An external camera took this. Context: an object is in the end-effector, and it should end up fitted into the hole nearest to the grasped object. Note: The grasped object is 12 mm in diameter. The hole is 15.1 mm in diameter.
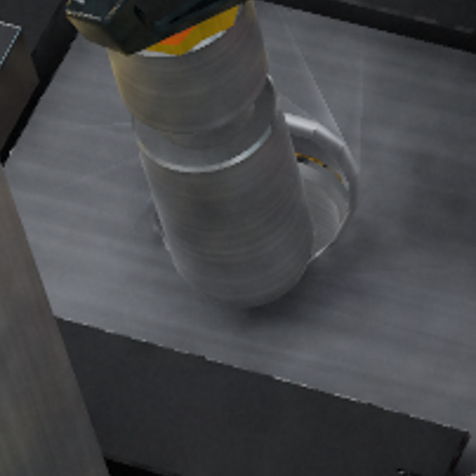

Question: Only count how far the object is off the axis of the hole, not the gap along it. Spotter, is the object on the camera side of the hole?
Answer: Yes
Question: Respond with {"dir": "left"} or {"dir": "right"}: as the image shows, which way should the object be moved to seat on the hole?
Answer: {"dir": "right"}
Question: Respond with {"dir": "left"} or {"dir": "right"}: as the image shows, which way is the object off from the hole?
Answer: {"dir": "left"}
